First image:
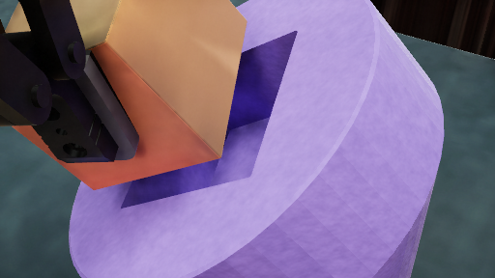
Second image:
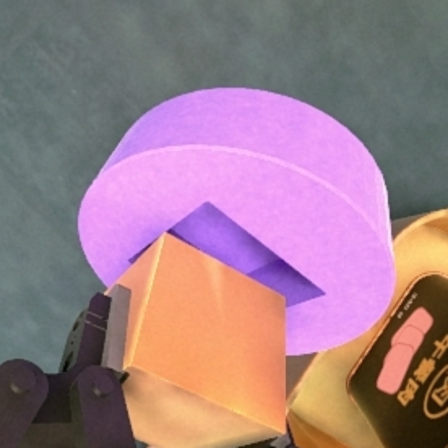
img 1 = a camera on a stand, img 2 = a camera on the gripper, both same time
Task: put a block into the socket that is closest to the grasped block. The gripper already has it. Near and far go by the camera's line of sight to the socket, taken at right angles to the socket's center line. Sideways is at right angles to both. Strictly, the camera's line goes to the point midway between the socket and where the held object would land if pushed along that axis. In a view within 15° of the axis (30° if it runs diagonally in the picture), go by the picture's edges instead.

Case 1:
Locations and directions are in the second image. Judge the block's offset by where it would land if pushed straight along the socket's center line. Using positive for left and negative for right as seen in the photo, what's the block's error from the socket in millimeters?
+9.2 mm
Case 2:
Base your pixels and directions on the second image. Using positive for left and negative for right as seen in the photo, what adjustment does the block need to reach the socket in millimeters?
-9.2 mm
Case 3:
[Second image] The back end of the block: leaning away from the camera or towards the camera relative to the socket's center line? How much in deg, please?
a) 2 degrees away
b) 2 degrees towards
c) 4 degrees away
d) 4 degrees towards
b
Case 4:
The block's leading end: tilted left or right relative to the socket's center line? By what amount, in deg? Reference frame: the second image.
8 degrees left
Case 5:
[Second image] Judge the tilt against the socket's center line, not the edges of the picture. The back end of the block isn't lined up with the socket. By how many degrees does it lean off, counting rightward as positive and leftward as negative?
+8°
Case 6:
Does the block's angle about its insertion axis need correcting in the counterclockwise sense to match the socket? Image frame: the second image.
No.
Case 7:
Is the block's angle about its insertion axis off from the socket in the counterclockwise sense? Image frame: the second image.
Yes.
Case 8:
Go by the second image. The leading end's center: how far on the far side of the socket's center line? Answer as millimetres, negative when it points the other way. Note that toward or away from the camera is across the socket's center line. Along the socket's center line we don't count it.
8.1
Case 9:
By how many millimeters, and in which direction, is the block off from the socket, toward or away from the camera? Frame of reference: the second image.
8.1 mm away from the camera
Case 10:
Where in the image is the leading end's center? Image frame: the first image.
(171, 106)
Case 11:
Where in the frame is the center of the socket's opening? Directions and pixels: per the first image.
(208, 120)
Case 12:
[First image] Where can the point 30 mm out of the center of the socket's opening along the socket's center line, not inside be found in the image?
(141, 55)
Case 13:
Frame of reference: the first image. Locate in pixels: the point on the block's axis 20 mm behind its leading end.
(129, 68)
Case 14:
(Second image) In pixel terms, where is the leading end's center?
(189, 294)
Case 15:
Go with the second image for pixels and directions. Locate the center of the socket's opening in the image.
(219, 276)
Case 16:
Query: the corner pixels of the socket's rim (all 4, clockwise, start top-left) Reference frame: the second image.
(127, 260), (208, 199), (326, 293), (227, 329)
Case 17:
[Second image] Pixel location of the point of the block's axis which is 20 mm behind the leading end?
(182, 340)
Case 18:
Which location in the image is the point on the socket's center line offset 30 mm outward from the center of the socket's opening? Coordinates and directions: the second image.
(200, 345)
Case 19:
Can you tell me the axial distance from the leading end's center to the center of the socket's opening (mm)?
7.1
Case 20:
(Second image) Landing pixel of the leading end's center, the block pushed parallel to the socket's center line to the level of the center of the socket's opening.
(194, 280)
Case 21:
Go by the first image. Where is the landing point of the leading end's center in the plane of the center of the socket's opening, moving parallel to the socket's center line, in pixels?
(186, 120)
